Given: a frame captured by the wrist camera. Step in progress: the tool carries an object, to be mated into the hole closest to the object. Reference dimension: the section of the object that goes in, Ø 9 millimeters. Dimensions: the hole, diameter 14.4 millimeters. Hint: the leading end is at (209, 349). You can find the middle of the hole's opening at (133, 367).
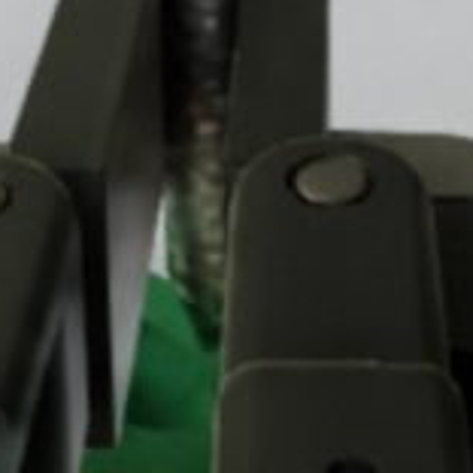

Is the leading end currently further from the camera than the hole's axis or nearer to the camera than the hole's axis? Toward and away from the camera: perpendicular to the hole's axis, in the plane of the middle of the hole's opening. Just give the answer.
Further
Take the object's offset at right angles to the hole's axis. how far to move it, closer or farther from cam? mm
closer, 6.2 mm
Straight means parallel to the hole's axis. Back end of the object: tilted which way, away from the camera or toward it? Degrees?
Toward the camera, 10°
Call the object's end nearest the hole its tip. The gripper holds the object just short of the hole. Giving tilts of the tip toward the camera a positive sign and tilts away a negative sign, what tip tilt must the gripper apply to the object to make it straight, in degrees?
+10°
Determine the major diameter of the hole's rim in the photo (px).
173
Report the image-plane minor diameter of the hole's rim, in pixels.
100
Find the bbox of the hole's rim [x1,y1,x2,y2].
[54, 307, 210, 431]
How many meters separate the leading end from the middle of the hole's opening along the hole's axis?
0.0011 m
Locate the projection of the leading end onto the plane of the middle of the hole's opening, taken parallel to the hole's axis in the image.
(204, 360)
